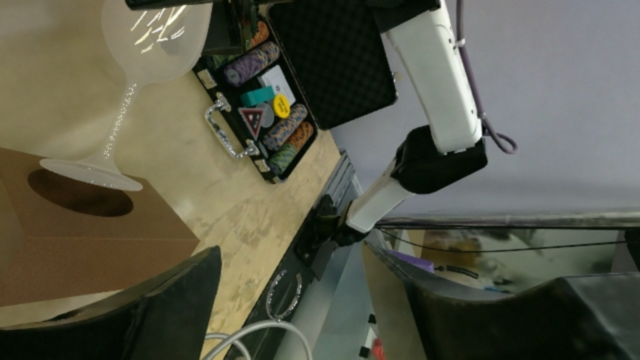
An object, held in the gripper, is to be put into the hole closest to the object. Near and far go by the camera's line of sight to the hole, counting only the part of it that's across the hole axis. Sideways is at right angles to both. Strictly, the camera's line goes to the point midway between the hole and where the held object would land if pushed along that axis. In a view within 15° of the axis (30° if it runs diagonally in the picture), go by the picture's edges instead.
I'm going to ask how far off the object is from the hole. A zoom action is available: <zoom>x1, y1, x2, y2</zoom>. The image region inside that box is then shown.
<zoom>0, 0, 320, 320</zoom>
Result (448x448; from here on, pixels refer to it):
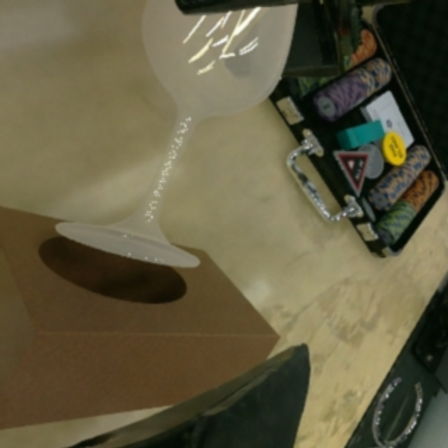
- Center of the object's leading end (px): (133, 248)
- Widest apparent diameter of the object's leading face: 148 px
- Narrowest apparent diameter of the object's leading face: 19 px
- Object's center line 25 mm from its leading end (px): (149, 211)
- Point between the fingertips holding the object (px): (204, 27)
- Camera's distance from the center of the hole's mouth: 31.6 cm
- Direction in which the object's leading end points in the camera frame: [-0.34, 0.94, -0.07]
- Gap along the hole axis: 15.2 mm
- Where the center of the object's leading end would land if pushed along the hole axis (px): (120, 268)
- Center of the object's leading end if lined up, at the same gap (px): (133, 248)

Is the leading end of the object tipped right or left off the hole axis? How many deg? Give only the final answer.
7° right

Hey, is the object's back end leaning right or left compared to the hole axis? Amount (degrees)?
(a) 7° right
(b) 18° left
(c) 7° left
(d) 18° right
c

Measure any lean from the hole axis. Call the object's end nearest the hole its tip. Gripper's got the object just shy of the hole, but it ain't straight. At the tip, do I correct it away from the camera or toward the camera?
Away
